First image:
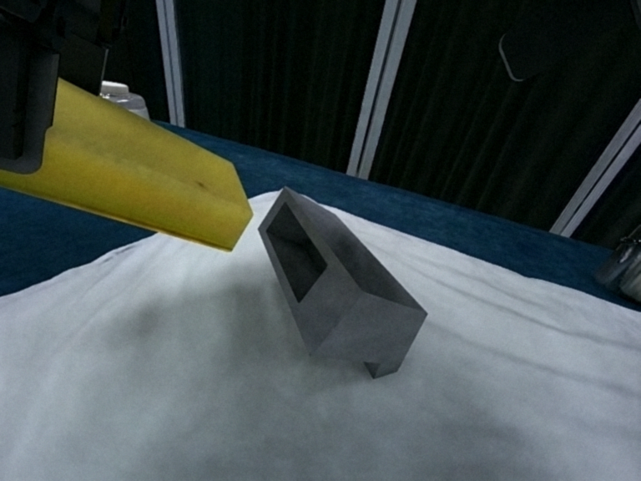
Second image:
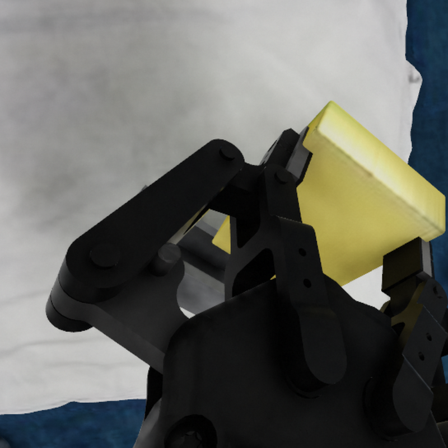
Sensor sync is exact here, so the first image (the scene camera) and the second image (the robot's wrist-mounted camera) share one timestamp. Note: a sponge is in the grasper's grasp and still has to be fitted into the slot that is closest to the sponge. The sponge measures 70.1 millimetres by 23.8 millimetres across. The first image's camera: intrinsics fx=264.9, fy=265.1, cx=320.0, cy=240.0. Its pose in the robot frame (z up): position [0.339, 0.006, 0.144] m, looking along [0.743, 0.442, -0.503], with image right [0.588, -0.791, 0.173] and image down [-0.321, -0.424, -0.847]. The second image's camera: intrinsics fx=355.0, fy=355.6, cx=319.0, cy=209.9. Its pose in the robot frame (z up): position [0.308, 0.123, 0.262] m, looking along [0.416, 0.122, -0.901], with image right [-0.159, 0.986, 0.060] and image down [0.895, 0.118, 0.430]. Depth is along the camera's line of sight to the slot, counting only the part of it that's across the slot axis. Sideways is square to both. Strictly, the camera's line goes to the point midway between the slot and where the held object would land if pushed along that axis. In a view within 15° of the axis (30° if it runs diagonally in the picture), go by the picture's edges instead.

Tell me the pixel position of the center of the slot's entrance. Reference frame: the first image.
(290, 244)
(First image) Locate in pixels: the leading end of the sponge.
(232, 202)
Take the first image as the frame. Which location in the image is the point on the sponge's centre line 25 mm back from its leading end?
(187, 183)
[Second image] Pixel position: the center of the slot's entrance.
(214, 257)
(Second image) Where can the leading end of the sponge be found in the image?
(268, 259)
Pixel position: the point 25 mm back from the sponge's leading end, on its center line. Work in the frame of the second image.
(290, 242)
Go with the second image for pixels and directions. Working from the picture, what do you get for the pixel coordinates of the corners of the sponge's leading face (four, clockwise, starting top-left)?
(228, 213), (318, 273), (308, 304), (210, 243)
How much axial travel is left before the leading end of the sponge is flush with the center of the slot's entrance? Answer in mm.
34 mm
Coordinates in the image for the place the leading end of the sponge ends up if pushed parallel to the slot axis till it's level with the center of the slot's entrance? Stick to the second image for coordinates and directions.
(244, 276)
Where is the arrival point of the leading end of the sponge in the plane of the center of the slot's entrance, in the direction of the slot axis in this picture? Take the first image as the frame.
(280, 223)
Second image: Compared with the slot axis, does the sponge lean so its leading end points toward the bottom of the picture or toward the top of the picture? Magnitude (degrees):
2 degrees down
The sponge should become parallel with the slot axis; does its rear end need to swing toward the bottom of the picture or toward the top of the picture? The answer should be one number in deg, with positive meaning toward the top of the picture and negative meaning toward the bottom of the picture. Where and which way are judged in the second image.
-2
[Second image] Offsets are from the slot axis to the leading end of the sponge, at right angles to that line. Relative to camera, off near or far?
Far
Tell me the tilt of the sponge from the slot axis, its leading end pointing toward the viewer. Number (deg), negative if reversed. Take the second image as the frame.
1
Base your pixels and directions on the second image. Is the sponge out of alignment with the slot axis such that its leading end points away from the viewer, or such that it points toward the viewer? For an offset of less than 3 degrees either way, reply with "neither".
neither
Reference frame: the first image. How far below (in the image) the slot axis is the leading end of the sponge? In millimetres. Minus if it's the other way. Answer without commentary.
-10
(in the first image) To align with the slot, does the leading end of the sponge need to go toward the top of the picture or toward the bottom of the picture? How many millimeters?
10 mm down
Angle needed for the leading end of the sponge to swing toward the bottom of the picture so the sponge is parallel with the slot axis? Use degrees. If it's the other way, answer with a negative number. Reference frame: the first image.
2
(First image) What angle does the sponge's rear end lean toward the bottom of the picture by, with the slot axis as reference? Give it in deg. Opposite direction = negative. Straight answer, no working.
2
